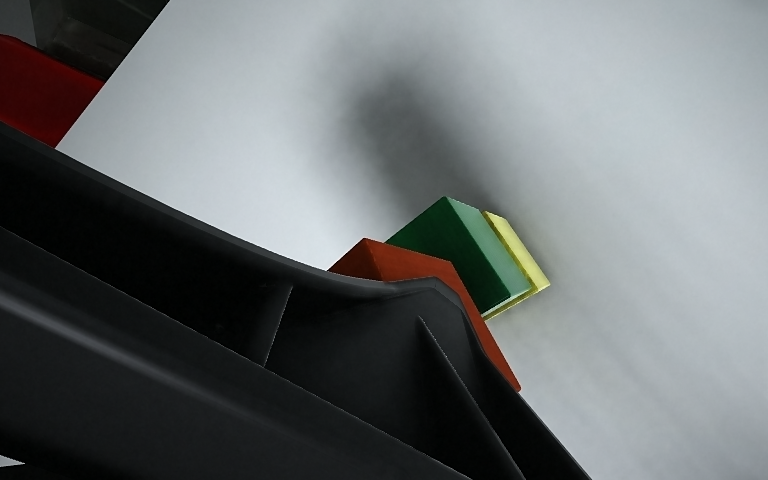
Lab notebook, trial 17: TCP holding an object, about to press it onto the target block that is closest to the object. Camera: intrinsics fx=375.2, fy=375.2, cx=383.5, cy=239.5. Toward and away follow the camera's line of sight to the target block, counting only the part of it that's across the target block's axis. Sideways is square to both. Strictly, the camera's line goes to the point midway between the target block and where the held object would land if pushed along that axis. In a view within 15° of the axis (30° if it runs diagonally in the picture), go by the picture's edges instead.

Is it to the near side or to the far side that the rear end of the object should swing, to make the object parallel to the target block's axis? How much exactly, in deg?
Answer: near side, 6°
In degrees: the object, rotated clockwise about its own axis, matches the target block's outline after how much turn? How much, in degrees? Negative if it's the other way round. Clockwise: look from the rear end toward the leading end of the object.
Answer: 1
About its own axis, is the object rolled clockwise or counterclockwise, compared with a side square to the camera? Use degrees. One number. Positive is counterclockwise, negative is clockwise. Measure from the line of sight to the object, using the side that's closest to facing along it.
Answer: 22
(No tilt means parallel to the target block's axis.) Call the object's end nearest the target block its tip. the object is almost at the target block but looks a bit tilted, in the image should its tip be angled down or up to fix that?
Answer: its tip should be angled up.
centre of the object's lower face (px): [430, 352]
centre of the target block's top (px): [428, 275]
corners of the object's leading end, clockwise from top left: [364, 325], [451, 260], [523, 389], [410, 445]
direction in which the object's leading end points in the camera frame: [0.63, 0.18, 0.76]
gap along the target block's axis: 17.9 mm
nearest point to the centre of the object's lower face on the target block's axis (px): [410, 277]
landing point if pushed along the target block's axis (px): [447, 342]
